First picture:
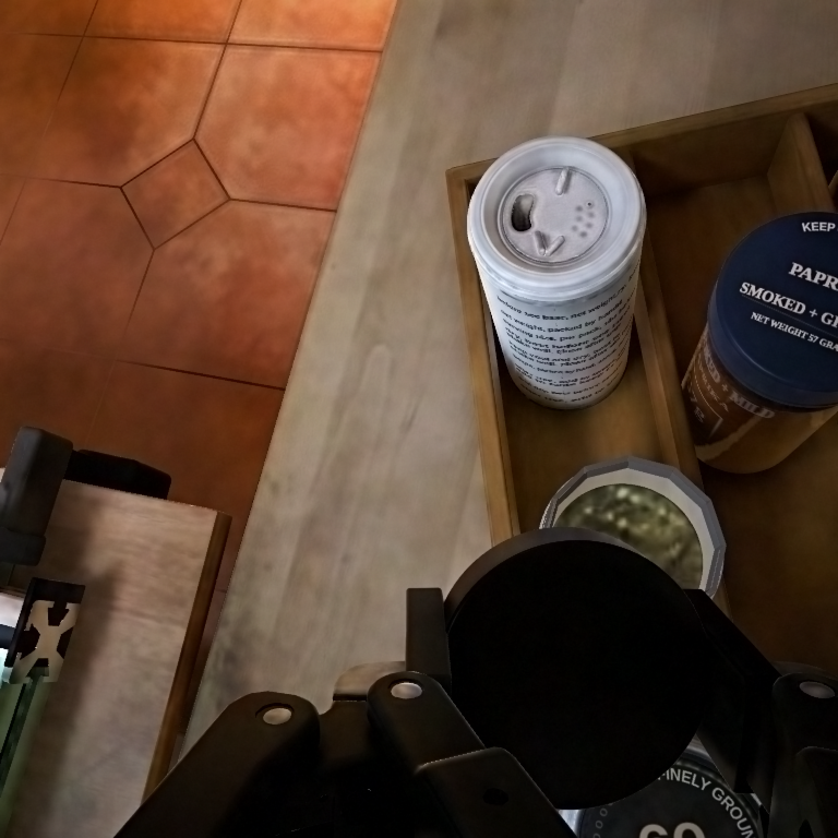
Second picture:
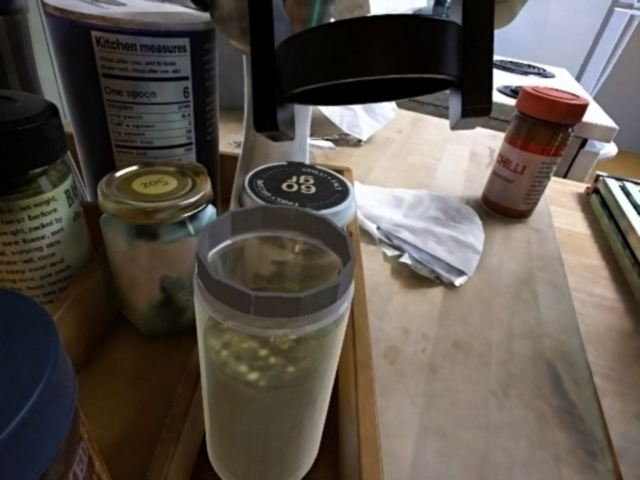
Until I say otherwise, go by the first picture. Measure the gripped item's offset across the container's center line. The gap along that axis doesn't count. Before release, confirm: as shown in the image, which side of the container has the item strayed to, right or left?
Left
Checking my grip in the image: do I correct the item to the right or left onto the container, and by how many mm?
Right, 17.5 mm
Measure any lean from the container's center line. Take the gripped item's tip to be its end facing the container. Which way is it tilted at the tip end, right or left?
left
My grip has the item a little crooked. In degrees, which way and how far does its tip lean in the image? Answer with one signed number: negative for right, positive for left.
13°
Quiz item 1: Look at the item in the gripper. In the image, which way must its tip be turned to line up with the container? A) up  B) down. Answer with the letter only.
B
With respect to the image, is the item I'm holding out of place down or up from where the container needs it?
down
